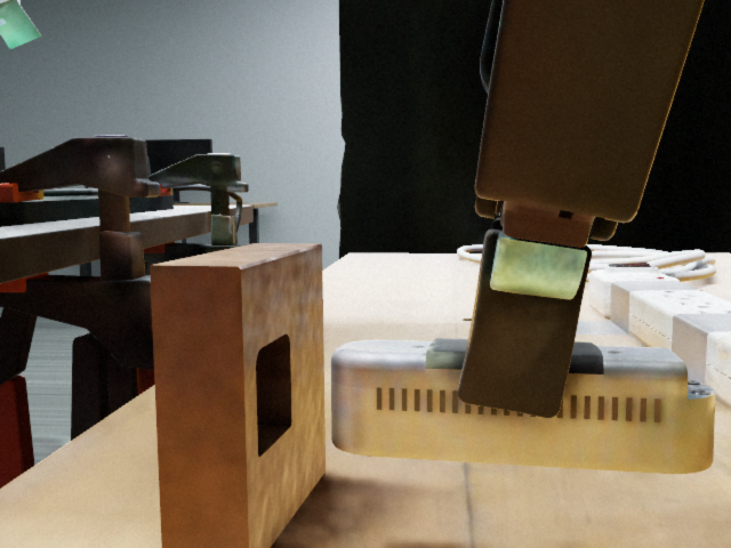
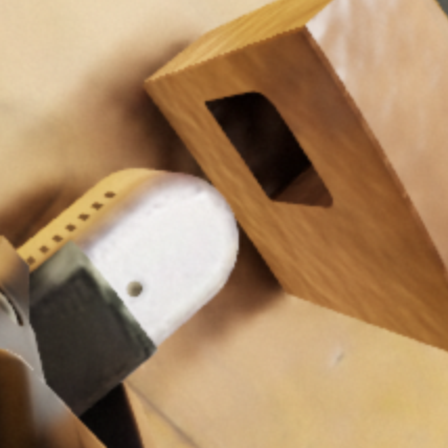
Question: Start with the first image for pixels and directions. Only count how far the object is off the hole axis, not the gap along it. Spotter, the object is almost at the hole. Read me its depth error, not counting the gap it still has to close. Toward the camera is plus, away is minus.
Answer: +3 mm
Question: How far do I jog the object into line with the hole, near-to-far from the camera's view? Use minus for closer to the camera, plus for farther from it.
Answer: +3 mm
